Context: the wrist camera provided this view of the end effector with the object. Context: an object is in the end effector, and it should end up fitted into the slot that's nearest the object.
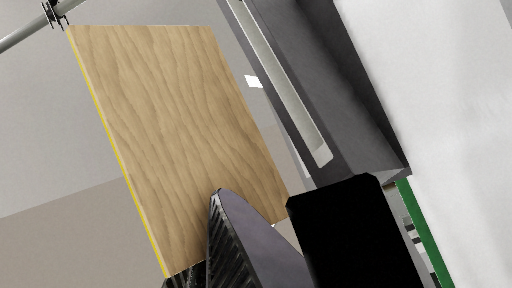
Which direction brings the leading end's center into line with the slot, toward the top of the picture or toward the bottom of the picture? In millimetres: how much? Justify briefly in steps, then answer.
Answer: Leading end at (249, 116), slot at (268, 60)
Gap along the axis ≈ 8.5 mm
Pushed straight in, it lands at (267, 117)
Its miss has a component of 56.2 px toward the bottom of the picture
Scale that way ≈ 2.84 px/mm
Offset = 56.2 / 2.84 = 19.8 mm
Answer: 19.8 mm up
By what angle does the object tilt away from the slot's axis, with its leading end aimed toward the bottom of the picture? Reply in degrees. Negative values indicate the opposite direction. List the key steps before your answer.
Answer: Leading end at (249, 116)
50 mm back along its center line: (114, 146)
If it were straight, that would be at (107, 112)
The difference has a component of 31.7 px toward the bottom of the picture
At about 3.84 px/mm, that's 31.7 / 3.84 = 8.3 mm
Its back end leans asin(8.3 / 50) = 10° that way, so its leading end points toward the top of the picture
Answer: -10
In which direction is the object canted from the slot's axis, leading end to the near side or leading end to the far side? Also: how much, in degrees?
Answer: 4° to the far side
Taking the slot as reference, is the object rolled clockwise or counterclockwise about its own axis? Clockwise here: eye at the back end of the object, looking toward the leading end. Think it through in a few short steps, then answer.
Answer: Across its leading end, its midline runs from (207, 27) to (295, 213)
Matched to the slot, that would run from (199, 40) to (308, 205)
So it's rolled about 11° clockwise
Answer: clockwise
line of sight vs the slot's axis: 46°
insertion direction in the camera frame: [0.73, -0.02, 0.69]
